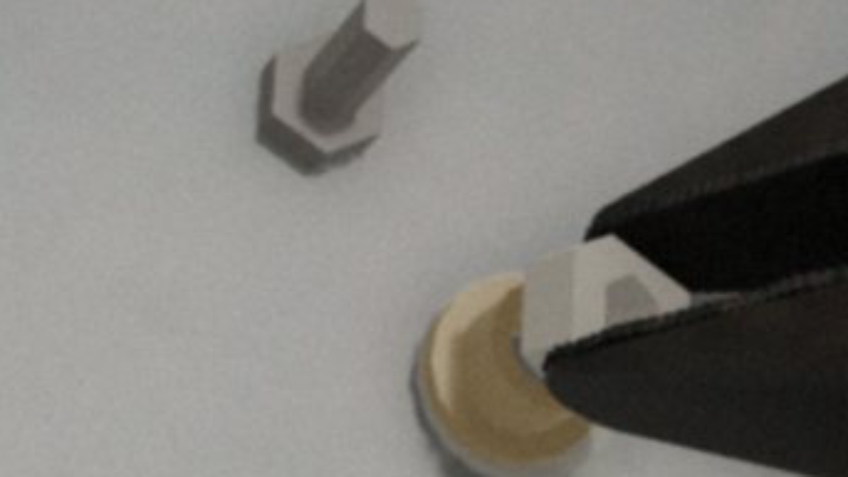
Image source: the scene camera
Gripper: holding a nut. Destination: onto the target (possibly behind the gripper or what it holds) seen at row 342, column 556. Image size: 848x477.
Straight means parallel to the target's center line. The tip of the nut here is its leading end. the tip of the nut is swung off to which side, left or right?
left

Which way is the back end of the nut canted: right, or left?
It's canted right.
